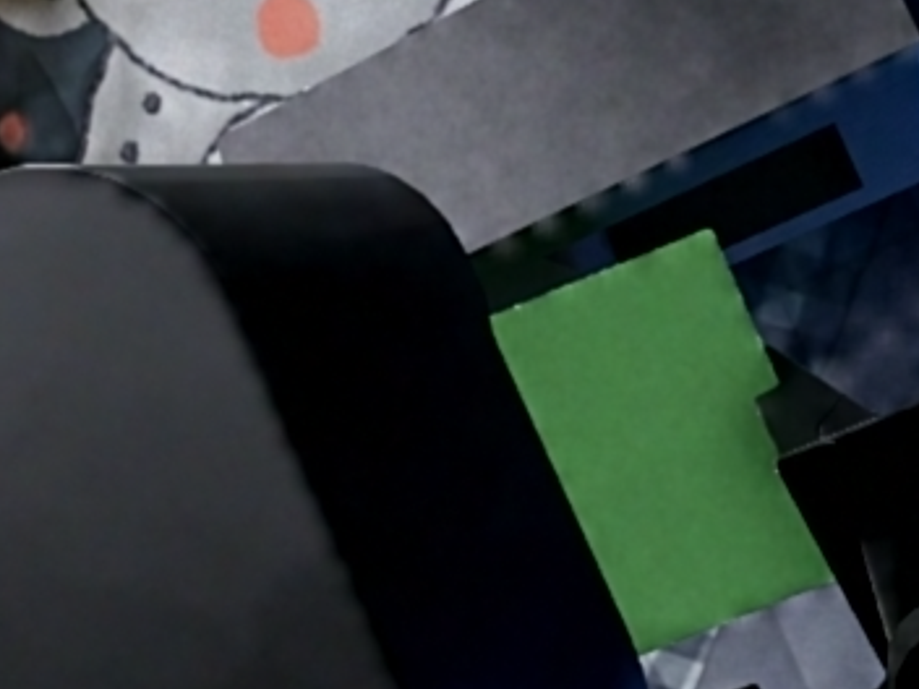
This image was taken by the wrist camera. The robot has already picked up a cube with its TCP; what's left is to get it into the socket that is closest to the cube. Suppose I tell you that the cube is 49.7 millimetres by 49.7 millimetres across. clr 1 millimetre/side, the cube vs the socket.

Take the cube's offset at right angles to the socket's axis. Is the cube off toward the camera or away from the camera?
toward the camera

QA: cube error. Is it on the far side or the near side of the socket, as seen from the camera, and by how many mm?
Near side, 18.8 mm

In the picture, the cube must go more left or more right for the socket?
More right

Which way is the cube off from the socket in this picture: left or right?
left
